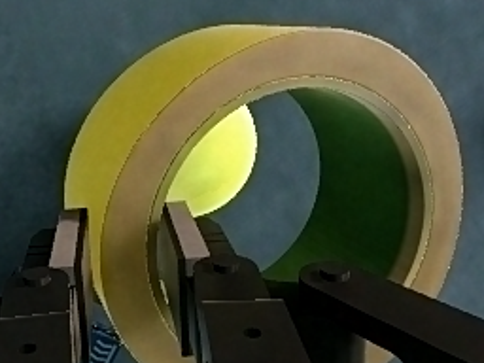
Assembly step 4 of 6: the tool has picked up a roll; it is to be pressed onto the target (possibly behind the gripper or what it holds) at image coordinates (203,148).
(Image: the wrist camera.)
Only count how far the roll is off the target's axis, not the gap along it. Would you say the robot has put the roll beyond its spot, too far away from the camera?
No

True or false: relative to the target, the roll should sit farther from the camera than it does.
True

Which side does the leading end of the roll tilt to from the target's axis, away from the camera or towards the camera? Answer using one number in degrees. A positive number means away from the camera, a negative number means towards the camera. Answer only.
-6

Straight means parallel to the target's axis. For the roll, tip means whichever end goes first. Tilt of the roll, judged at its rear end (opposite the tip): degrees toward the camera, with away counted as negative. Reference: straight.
-6°
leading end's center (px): [218, 182]
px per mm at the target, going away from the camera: 2.5
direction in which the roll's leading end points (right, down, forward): [-0.24, -0.20, 0.95]
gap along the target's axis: 31.2 mm
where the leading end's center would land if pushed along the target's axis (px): [189, 172]
